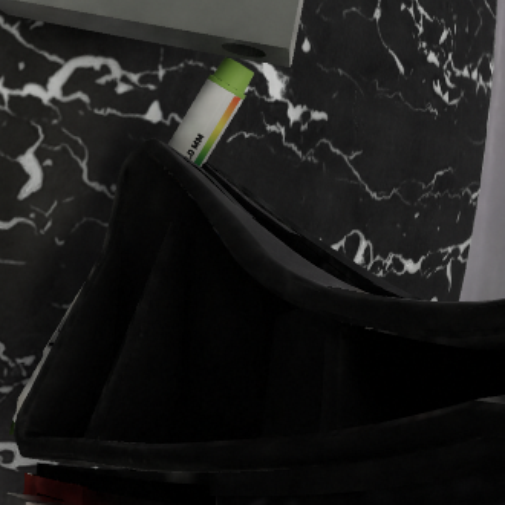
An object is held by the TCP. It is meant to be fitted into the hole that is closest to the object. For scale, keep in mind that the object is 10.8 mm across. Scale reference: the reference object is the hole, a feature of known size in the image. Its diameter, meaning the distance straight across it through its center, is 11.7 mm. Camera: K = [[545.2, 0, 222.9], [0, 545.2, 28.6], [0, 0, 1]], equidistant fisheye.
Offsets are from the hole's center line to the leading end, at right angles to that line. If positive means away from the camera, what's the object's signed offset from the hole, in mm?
+3 mm
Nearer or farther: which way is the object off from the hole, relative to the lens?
Farther
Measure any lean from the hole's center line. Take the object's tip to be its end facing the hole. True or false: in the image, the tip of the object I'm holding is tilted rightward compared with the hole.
True
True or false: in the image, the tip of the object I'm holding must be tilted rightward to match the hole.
False
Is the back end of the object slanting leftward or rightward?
It slants leftward.
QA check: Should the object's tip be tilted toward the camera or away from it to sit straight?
The tip should be tilted 8° away from the camera.
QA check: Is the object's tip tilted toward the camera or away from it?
The tip is tilted 8° toward the camera.
